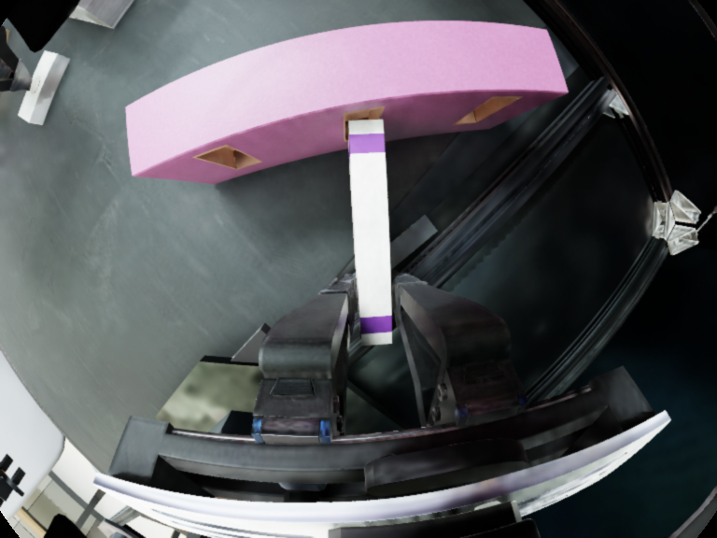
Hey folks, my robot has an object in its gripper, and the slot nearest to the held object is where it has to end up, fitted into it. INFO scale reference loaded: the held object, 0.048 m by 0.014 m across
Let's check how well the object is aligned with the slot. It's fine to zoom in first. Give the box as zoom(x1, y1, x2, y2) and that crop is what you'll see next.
zoom(240, 20, 550, 330)
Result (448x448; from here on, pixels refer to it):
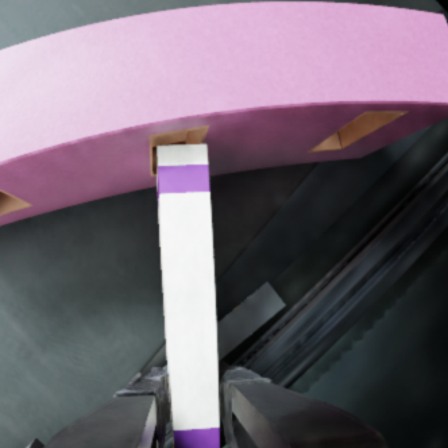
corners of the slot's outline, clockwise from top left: (151, 137), (206, 128), (191, 167), (152, 174)
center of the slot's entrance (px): (174, 155)
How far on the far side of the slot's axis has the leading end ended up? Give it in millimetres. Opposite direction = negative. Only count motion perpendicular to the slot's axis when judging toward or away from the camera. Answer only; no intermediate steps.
+2.8
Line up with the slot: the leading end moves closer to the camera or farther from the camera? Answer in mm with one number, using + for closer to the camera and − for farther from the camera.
+2.8
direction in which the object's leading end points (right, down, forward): [-0.06, -0.97, -0.23]
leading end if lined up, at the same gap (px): (176, 161)
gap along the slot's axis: 2.3 mm
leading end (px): (177, 163)
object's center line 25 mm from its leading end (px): (181, 236)
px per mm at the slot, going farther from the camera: 0.7
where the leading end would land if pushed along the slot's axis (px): (176, 156)
